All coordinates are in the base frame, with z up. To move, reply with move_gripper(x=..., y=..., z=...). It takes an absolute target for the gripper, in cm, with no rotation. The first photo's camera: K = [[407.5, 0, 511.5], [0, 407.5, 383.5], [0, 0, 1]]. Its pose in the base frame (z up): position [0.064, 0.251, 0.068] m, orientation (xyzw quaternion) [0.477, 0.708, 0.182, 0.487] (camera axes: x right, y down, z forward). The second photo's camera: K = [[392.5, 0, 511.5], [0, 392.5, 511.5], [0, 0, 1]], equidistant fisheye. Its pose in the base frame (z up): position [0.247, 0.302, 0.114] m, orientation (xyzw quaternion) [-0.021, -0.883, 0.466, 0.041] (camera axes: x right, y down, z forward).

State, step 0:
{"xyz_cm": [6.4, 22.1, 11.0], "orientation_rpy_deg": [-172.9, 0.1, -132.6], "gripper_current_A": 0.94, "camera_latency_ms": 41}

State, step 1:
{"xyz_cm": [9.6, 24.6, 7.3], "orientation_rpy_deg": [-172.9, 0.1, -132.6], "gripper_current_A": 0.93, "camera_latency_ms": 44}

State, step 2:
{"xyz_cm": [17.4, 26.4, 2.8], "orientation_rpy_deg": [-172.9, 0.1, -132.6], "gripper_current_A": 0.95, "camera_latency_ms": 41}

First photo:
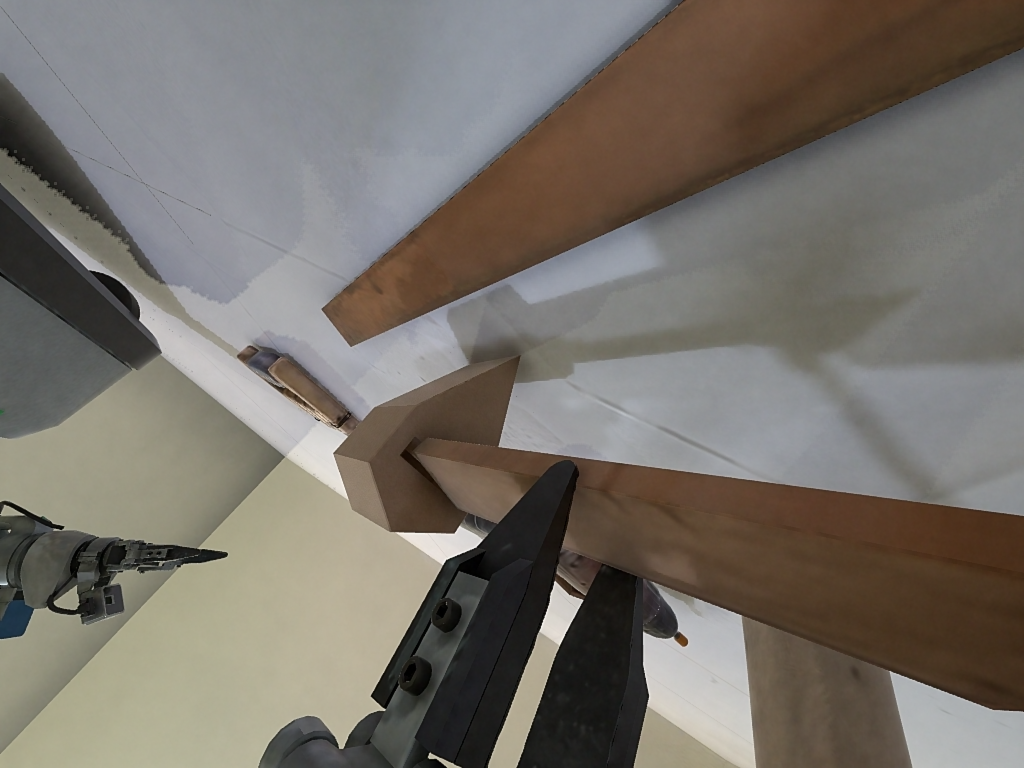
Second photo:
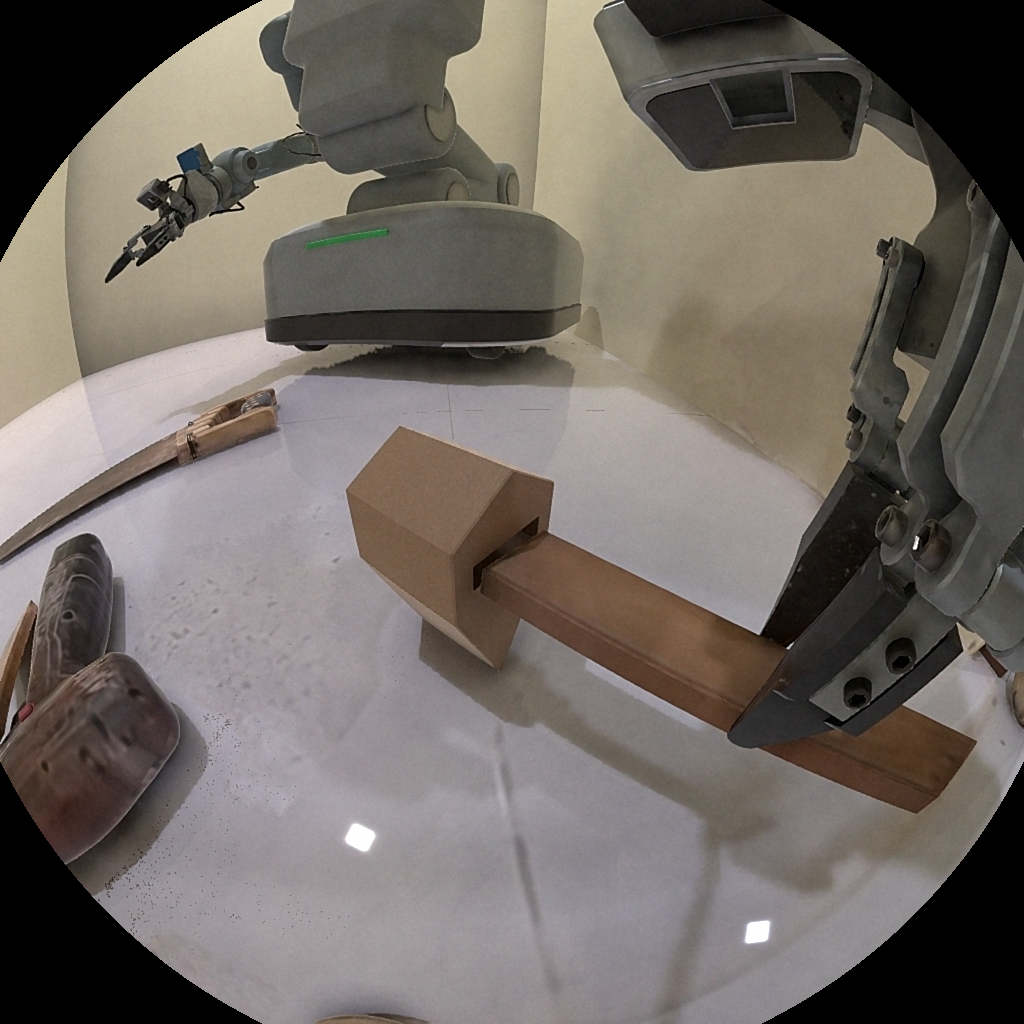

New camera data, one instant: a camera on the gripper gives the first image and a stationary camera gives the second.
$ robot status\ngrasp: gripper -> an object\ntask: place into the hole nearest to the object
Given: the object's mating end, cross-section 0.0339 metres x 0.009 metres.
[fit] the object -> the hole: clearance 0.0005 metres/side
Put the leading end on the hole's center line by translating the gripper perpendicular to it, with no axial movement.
move_gripper(x=17.3, y=26.3, z=2.8)
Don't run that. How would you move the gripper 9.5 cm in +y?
move_gripper(x=17.4, y=35.9, z=2.8)
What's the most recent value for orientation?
[-172.9, 0.1, -132.6]
